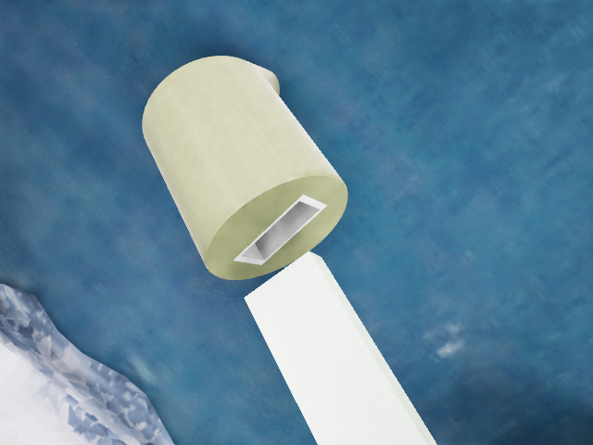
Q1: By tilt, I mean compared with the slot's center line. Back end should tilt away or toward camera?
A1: toward
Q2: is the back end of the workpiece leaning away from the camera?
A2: yes
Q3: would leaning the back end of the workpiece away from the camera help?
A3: no
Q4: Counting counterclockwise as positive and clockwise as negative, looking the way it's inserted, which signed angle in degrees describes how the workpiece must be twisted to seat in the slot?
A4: 9°
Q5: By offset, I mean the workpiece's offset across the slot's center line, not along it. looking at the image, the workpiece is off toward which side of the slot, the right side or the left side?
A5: the left side
